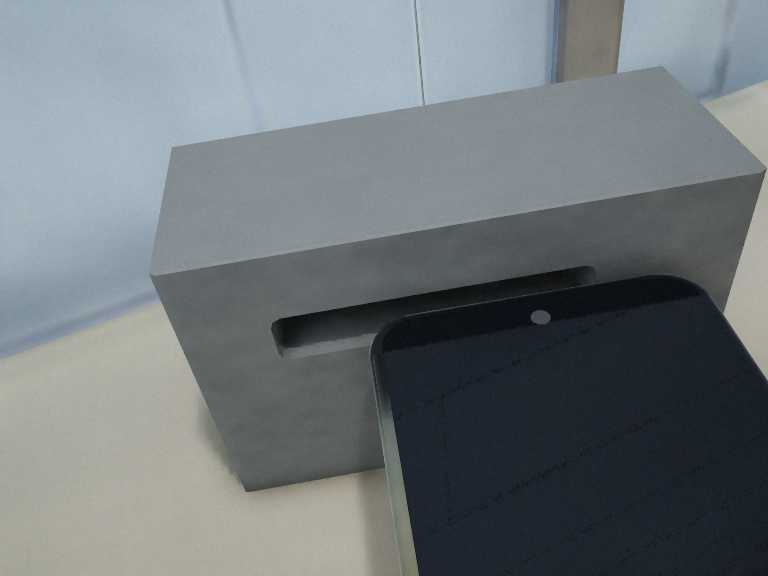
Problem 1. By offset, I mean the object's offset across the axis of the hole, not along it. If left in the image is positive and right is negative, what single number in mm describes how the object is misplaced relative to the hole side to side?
-20.9 mm
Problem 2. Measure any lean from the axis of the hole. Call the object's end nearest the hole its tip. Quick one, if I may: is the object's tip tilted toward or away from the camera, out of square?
Toward
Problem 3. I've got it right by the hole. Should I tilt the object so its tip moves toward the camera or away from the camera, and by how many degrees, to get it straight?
Tip away from the camera, 2°
